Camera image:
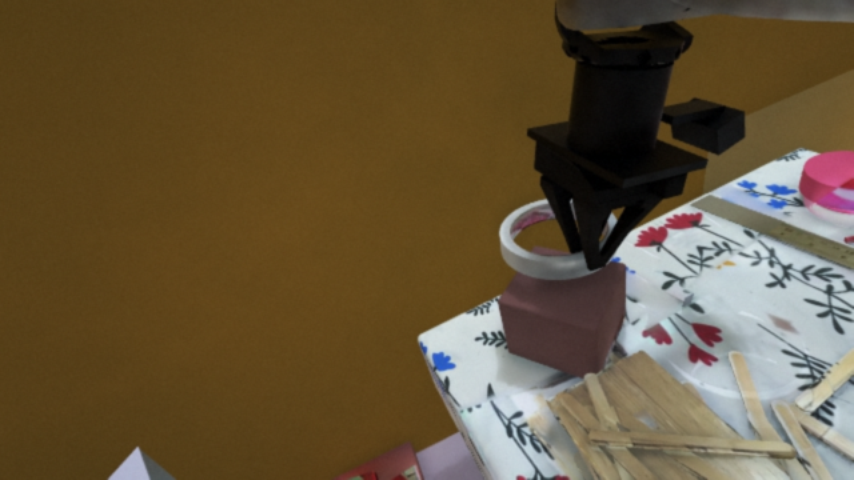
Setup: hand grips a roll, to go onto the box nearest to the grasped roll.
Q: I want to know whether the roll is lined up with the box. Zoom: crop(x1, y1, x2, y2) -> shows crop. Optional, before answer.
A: crop(480, 170, 680, 370)
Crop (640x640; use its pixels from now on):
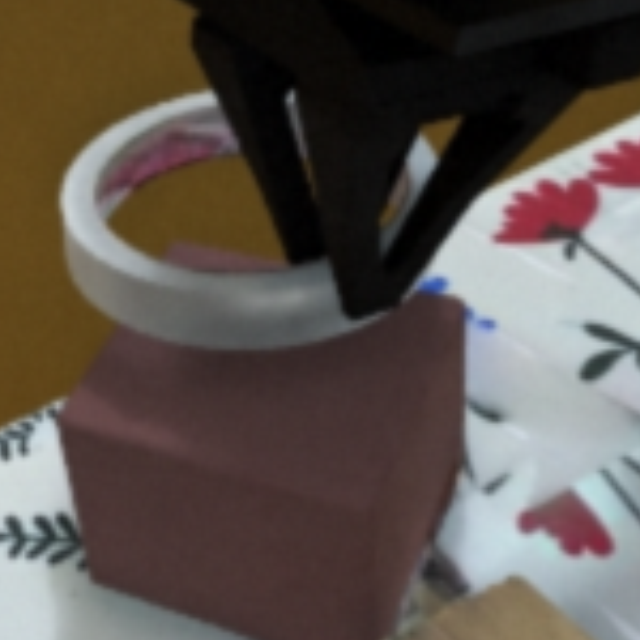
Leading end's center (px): [246, 234]
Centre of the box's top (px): [258, 356]
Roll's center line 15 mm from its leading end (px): [246, 189]
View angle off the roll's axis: 53 degrees
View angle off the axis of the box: 46 degrees
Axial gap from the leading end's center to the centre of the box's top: 13.2 mm
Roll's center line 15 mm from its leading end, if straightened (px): [242, 191]
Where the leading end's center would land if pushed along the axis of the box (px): [249, 270]

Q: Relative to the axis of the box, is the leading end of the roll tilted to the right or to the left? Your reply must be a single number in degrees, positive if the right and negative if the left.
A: -4

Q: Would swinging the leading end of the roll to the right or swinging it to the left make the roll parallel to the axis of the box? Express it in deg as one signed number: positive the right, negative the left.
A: 4

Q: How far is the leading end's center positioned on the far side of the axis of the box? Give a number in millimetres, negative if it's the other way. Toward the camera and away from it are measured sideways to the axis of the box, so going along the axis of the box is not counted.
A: 34.3

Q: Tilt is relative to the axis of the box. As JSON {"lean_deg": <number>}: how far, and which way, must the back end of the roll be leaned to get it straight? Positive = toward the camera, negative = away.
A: {"lean_deg": 3}

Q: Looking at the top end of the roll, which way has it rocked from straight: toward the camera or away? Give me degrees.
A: Away from the camera, 3°
